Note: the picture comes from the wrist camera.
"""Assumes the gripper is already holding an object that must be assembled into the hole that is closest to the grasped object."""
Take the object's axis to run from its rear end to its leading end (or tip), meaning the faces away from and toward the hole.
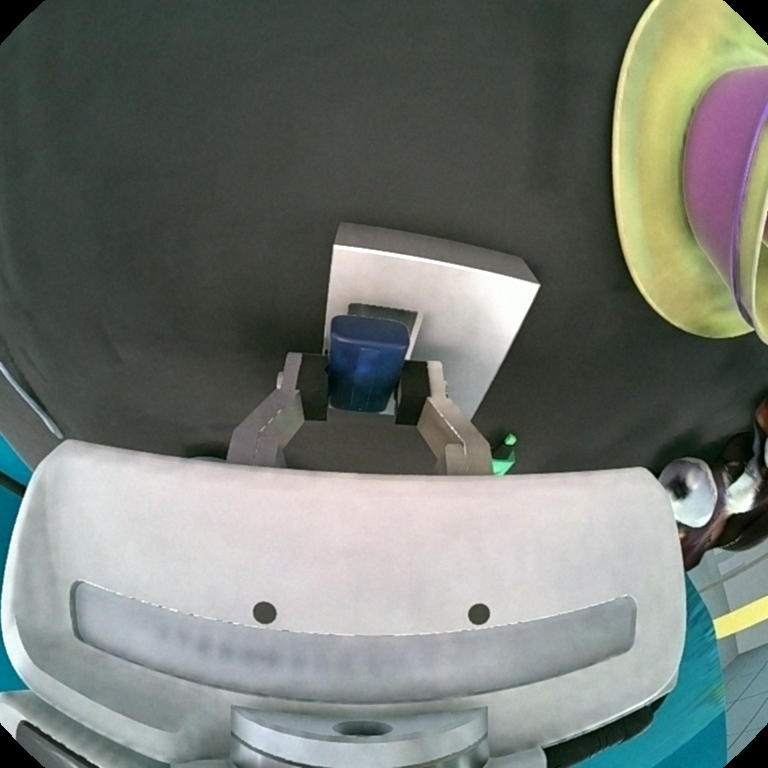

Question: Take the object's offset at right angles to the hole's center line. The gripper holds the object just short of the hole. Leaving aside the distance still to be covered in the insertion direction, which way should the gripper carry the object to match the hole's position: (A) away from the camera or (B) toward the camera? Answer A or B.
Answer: A
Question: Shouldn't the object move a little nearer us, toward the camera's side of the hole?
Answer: No
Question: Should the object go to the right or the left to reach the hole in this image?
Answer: The right
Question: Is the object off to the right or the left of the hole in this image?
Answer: The left
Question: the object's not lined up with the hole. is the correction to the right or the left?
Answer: to the right
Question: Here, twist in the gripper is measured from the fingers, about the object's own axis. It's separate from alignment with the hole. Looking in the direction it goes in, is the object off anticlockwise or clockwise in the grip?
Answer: clockwise
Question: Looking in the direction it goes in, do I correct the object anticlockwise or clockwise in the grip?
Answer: anticlockwise
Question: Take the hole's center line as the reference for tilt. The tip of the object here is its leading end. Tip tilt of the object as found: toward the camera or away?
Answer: As found, the tip is tilted 5° toward the camera.
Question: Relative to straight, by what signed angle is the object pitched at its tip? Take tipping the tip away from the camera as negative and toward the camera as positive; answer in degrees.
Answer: +5°
